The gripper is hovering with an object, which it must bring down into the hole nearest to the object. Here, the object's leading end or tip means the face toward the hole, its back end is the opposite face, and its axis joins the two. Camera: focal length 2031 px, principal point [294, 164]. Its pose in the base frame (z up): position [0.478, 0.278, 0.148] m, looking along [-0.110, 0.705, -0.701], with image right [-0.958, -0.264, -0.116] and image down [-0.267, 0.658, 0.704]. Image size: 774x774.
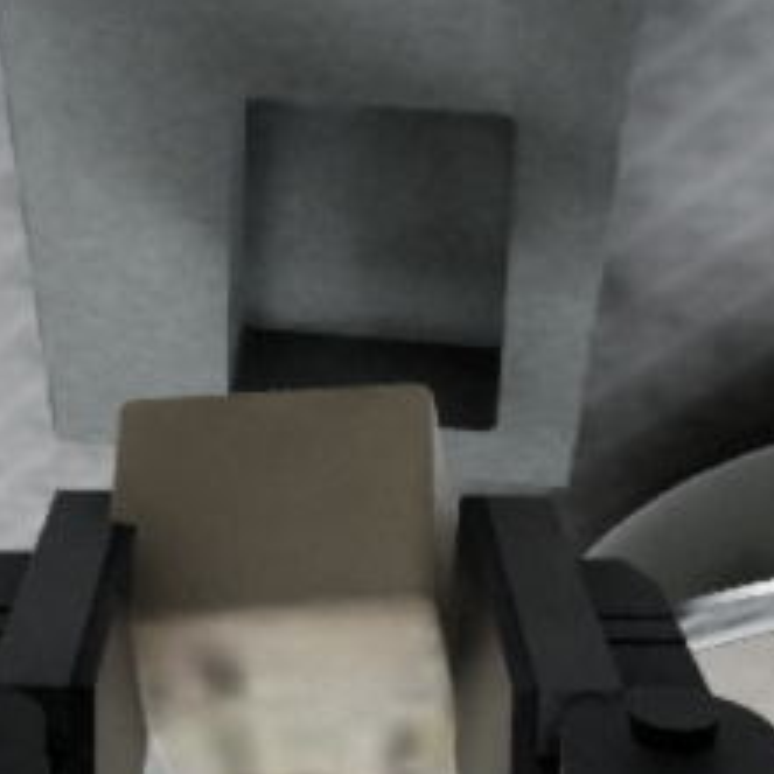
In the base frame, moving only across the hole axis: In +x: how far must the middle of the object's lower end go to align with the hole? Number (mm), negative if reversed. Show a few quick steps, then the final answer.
Move right ≈ 2.5 mm, along [-0.98, -0.20, 0.00]
Move away from the camera ≈ -0.1 mm, along [-0.20, 0.98, 0.00]
x: 2.5 × -0.98 + -0.1 × -0.2 = -2.4 mm
So: -2.4
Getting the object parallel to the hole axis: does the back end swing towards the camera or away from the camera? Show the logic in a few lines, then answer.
If it were straight, the object would be seen about 55° from end-on
It's seen about 63° from end-on
Its back end leans 63 - 55 = 8° away from the camera, so its leading end points towards the camera
So: Towards
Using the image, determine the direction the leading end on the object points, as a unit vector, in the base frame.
[0.13, -0.11, -0.99]
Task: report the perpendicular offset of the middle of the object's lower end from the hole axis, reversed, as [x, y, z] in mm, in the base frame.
[-2.4, -0.6, 0.0]
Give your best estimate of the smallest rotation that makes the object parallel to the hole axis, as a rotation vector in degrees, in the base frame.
[6, 7, 0]
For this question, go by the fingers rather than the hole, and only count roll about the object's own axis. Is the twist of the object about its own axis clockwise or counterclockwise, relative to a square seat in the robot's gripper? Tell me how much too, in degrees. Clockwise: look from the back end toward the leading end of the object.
Counterclockwise, 8°
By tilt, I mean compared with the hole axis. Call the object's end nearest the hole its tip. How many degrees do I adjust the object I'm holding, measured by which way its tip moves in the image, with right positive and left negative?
6°
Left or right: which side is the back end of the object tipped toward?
Right
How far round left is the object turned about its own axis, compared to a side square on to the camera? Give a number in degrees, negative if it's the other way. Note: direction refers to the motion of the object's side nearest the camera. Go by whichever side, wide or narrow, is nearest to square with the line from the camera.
8
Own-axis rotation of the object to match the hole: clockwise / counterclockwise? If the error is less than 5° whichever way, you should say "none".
Clockwise
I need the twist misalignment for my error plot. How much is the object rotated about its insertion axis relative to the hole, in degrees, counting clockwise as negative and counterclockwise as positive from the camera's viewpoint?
7°
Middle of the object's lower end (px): [304, 519]
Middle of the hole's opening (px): [365, 275]
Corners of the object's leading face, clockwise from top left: [98, 395], [442, 378], [476, 622], [194, 632]
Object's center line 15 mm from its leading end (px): [301, 693]
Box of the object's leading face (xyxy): [98, 378, 476, 632]
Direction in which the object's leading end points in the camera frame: [0.02, -0.80, 0.60]
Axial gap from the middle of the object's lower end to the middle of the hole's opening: 27.3 mm
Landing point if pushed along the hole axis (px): [338, 272]
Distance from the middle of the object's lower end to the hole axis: 2.5 mm
